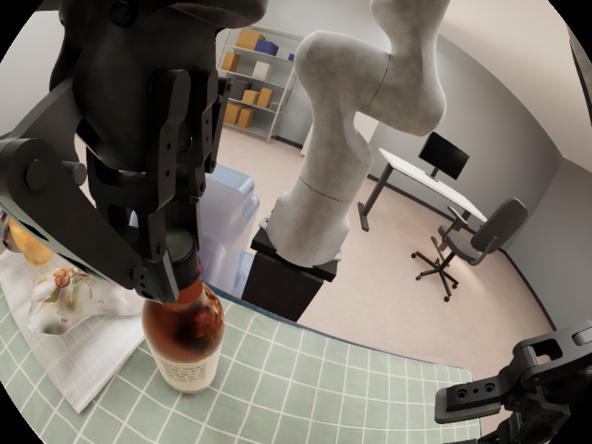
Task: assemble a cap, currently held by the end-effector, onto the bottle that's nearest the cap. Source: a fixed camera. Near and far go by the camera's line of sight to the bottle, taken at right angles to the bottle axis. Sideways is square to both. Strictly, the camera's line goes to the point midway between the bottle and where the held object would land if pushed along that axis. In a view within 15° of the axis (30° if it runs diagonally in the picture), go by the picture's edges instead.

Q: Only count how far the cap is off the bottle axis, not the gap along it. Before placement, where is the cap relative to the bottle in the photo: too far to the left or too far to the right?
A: It's too far to the left.
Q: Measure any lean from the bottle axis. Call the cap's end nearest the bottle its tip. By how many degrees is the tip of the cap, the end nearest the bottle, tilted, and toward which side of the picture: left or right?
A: 7° to the right
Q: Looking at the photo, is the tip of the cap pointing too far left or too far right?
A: It's pointing too far right.
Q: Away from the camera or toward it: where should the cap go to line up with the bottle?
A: Toward it
